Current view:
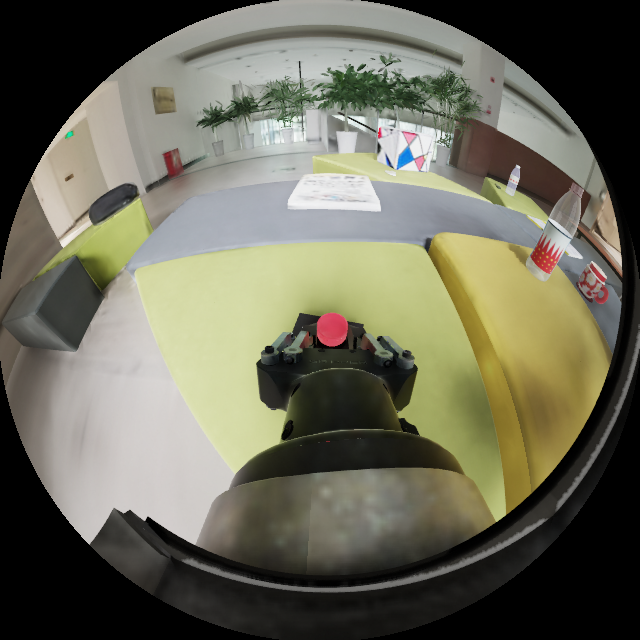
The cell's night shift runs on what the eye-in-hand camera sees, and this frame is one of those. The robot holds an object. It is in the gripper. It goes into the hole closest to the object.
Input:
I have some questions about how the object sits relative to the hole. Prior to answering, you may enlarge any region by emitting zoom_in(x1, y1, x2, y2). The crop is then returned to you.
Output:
zoom_in(290, 290, 390, 390)
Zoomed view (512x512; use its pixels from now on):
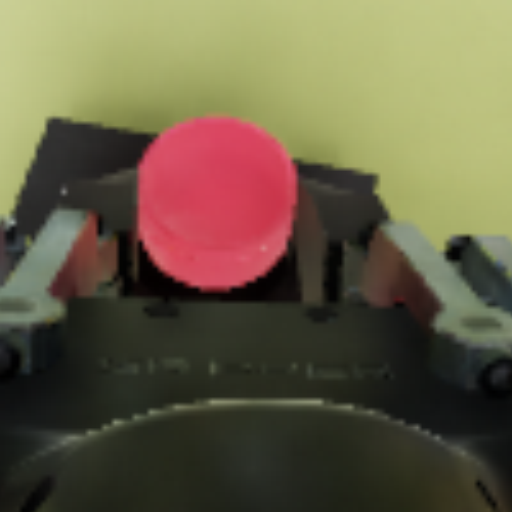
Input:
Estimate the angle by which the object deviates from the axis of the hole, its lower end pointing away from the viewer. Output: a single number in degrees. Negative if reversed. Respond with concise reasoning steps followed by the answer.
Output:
Lower end at (214, 225)
10 mm back along its center line: (216, 201)
If it were straight, that would be at (215, 197)
The difference has a component of 3.6 px toward the viewer
At about 3.96 px/mm, that's 3.6 / 3.96 = 0.9 mm
Its top leans asin(0.9 / 10) = 5° that way, so its lower end points away from the viewer
Final answer: 5
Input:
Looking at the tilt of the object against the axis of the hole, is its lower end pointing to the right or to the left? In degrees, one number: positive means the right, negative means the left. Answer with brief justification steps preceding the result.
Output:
Lower end at (214, 225)
10 mm back along its center line: (216, 201)
If it were straight, that would be at (215, 197)
The difference has a component of 0.6 px to the right
At about 4.9 px/mm, that's 0.6 / 4.9 = 0.1 mm
Its top leans asin(0.1 / 10) = 1° that way, so its lower end points to the left
Final answer: -1
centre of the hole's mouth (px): (210, 241)
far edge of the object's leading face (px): (216, 163)
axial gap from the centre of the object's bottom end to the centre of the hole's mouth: 1.4 mm
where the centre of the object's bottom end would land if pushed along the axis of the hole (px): (214, 229)
